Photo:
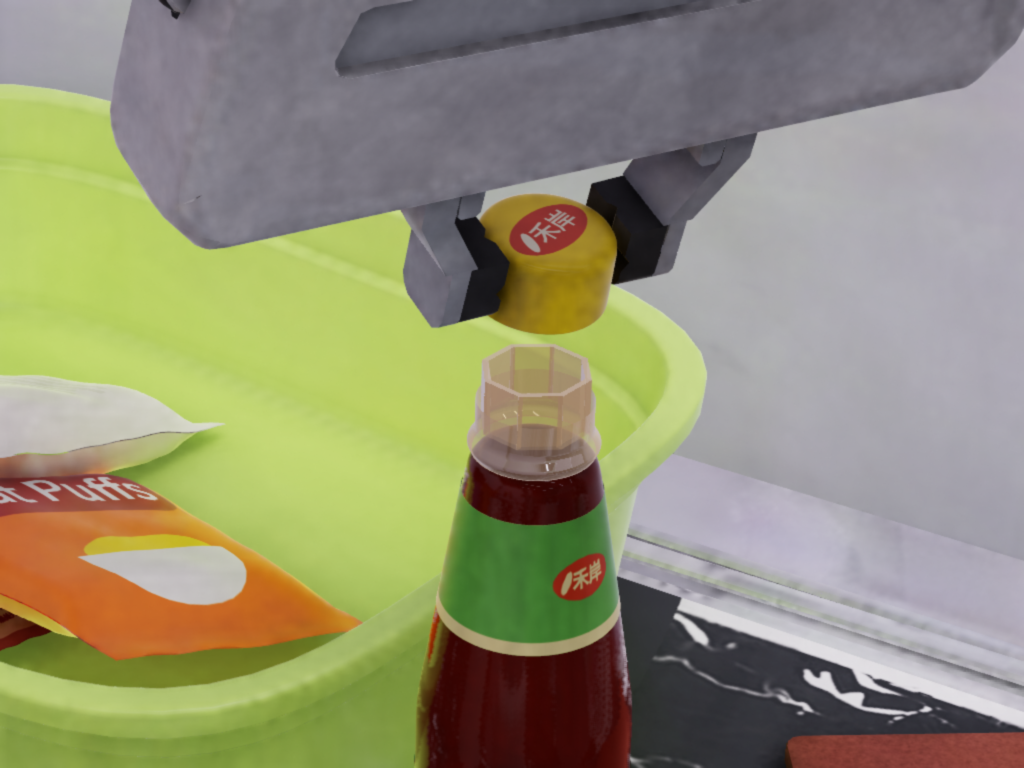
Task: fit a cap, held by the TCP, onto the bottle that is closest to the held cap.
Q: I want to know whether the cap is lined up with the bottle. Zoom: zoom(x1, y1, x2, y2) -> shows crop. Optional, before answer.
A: zoom(350, 190, 670, 510)
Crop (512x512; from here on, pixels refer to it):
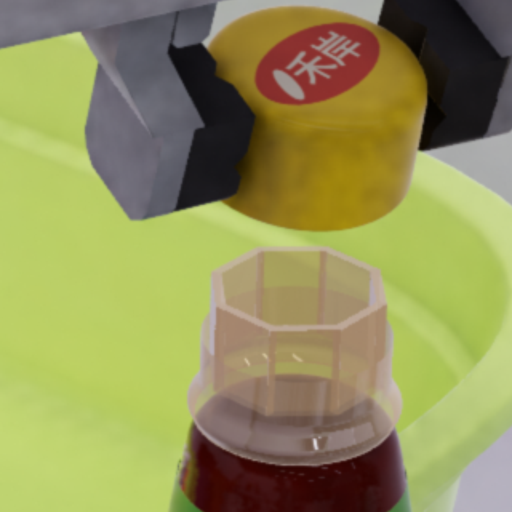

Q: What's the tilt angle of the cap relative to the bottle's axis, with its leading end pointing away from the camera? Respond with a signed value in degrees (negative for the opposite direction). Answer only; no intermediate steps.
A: 8.8

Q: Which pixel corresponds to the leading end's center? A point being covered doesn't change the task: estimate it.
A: (300, 163)

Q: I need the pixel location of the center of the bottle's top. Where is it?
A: (297, 287)

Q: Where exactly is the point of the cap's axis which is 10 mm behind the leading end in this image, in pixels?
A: (310, 104)

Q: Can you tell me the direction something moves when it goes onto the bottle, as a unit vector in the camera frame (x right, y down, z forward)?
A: [-0.03, 0.87, 0.50]

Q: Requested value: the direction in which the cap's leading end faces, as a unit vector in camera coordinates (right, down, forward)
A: [-0.13, 0.77, 0.62]

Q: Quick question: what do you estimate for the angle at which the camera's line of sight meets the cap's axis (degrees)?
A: 53.6

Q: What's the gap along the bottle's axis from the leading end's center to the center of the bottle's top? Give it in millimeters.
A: 19.7 mm

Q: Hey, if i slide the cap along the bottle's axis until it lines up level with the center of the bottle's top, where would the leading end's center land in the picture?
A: (295, 287)

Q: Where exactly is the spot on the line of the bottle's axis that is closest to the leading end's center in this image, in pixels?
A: (302, 162)

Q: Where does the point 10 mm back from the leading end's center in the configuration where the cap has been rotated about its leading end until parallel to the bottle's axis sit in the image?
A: (302, 98)
